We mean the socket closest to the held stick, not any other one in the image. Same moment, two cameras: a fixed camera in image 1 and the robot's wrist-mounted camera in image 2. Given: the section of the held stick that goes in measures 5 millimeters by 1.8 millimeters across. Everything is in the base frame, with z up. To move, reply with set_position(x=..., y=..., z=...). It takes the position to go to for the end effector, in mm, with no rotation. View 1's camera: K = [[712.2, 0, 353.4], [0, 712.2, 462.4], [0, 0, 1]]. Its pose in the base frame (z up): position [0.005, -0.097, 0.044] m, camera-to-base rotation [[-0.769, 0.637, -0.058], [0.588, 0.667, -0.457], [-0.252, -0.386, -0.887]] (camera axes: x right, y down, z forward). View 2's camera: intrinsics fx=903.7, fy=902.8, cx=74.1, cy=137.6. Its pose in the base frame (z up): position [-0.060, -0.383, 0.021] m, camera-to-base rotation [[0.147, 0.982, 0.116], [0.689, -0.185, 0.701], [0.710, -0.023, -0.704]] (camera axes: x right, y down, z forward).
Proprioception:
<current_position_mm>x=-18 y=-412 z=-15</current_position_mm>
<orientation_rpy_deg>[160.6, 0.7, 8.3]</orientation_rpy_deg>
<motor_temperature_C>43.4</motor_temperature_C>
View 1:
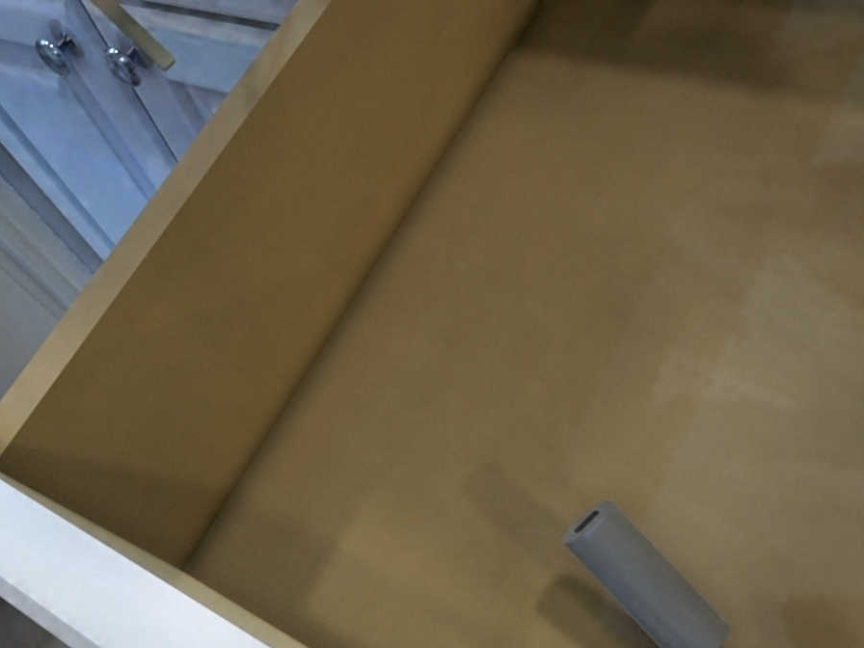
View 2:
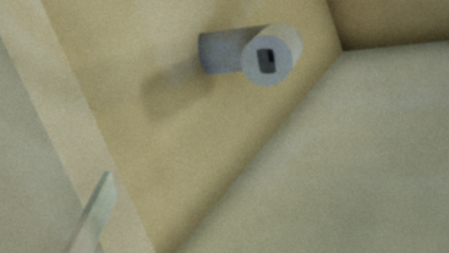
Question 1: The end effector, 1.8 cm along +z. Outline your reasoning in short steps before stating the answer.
Now at x=-18 y=-412 z=-15
Move by x=0 y=0 z=18
x: -18 + 0 = -18
y: -412 + 0 = -412
z: -15 + 18 = 3
So: set_position(x=-18, y=-412, z=3)
